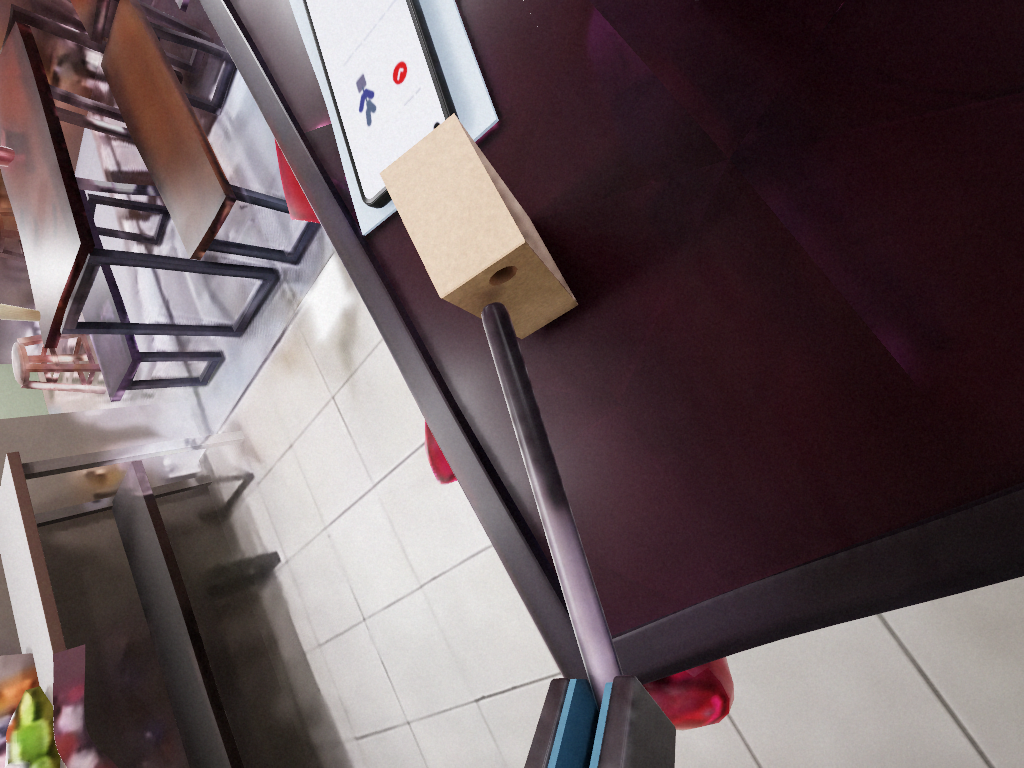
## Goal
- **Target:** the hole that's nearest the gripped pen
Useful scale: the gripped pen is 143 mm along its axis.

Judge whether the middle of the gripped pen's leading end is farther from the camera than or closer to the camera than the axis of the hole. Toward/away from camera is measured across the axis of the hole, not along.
Farther
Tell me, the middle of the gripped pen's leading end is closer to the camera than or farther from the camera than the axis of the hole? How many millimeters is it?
Farther, 5 mm
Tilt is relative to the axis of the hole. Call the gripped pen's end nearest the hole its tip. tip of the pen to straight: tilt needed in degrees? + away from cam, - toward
-4°
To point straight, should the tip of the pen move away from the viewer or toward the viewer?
toward
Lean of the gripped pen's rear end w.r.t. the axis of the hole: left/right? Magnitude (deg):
Left, 9°
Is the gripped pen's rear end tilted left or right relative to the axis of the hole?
Left
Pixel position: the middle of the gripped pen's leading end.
[492, 307]
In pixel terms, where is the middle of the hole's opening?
[503, 275]
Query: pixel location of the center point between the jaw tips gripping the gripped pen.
[610, 704]
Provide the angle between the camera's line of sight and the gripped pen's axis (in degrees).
65°
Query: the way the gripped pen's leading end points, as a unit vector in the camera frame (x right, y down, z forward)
[-0.28, -0.92, 0.27]
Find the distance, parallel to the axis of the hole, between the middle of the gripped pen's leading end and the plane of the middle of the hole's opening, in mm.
5 mm
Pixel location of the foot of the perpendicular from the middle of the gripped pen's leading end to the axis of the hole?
[510, 290]
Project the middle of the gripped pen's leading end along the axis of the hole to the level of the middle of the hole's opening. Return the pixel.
[485, 293]
